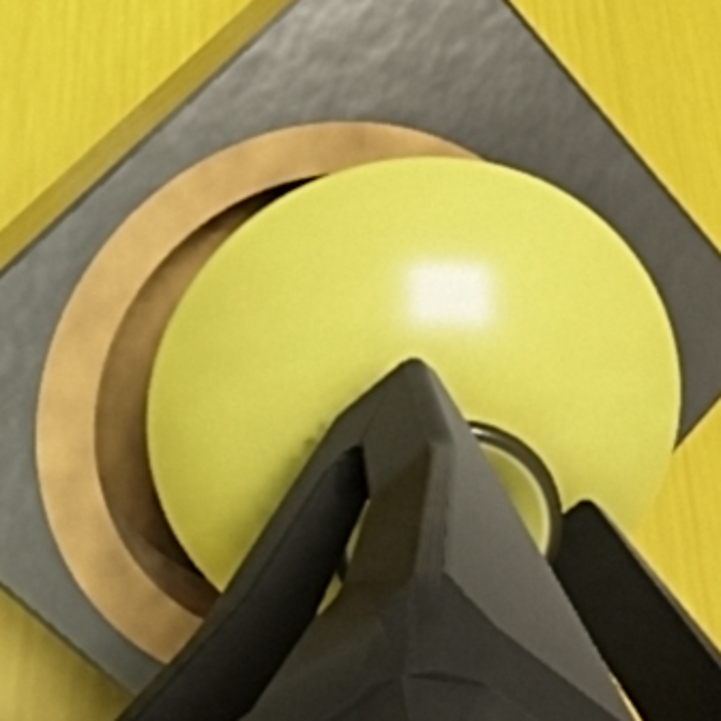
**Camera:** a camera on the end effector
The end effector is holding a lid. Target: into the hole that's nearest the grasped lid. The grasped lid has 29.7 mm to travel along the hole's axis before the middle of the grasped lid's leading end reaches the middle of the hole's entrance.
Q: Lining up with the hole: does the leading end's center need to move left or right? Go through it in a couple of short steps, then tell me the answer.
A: Leading end at (420, 412), hole at (340, 409)
Gap along the axis ≈ 29.7 mm
Pushed straight in, it lands at (364, 358)
Its miss has a component of 25.2 px right
Scale that way ≈ 5.94 px/mm
Offset = 25.2 / 5.94 = 4.2 mm
Final answer: left

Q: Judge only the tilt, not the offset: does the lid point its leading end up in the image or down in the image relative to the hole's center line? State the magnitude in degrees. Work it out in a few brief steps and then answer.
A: Leading end at (420, 412)
10 mm back along its center line: (427, 444)
If it were straight, that would be at (442, 433)
The difference has a component of 10.0 px down in the image
At about 7.22 px/mm, that's 10.0 / 7.22 = 1.4 mm
Its rear end leans asin(1.4 / 10) = 8° that way, so its leading end points up in the image
Final answer: 8° up

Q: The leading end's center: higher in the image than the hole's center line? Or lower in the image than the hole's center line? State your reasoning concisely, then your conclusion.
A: Leading end at (420, 412), hole at (340, 409)
Gap along the axis ≈ 29.7 mm
Pushed straight in, it lands at (364, 358)
Its miss has a component of 47.4 px up in the image
Scale that way ≈ 6.0 px/mm
Offset = 47.4 / 6.0 = 7.9 mm
Final answer: higher

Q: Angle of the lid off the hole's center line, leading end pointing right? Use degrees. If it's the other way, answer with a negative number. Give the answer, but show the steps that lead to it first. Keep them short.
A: Leading end at (420, 412)
10 mm back along its center line: (427, 444)
If it were straight, that would be at (442, 433)
The difference has a component of 14.4 px left
At about 7.02 px/mm, that's 14.4 / 7.02 = 2.1 mm
Its rear end leans asin(2.1 / 10) = 12° that way, so its leading end points right
Final answer: 12
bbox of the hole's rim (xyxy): [94, 173, 556, 642]
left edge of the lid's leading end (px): (147, 417)
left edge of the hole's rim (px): (93, 436)
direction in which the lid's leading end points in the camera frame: [-0.15, -0.19, 0.97]
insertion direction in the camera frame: [-0.35, -0.05, 0.94]
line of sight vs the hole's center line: 22°
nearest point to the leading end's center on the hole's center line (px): (392, 469)
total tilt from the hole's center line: 14°
